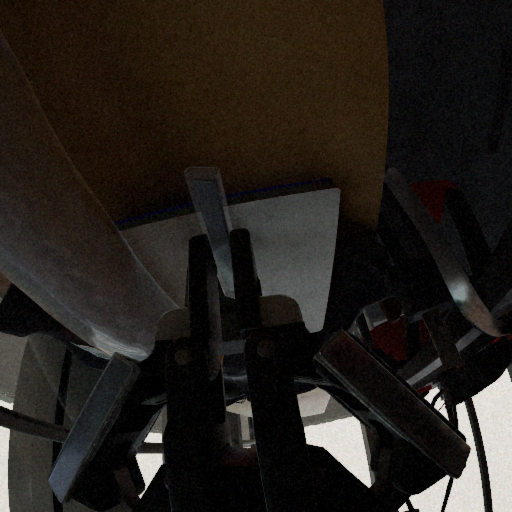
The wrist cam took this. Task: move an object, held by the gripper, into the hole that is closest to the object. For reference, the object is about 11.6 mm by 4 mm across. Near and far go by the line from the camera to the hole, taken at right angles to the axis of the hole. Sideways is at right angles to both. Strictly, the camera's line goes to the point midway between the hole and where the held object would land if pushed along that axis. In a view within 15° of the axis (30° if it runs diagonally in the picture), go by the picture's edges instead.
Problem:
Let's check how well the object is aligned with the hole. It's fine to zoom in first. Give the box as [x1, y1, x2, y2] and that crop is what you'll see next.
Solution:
[180, 230, 290, 340]
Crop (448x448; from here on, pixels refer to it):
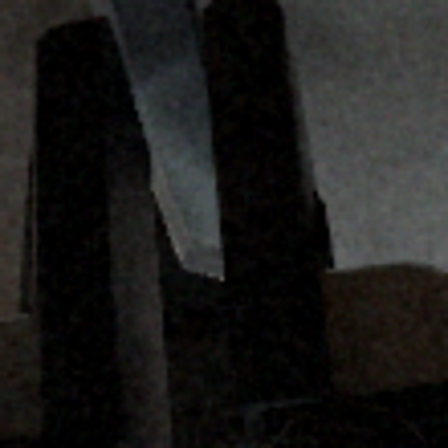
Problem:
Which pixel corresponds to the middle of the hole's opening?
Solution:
(192, 302)
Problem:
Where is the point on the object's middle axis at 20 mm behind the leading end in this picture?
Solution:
(198, 165)
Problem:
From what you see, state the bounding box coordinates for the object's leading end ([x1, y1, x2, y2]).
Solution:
[180, 244, 280, 294]
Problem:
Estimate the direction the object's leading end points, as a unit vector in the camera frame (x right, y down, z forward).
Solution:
[0.10, 0.67, 0.74]
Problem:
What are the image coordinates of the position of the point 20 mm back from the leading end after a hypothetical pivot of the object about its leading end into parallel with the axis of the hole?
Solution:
(183, 172)
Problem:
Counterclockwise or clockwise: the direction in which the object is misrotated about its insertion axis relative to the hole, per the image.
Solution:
clockwise
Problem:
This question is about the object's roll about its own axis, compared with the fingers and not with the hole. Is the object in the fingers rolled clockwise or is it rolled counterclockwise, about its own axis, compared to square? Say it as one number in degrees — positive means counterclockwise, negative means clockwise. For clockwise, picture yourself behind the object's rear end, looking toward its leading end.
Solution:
-26
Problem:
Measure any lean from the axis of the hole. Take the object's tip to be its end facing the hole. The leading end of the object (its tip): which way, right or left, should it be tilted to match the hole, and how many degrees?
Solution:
Right, 5°
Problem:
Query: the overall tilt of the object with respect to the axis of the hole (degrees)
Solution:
5
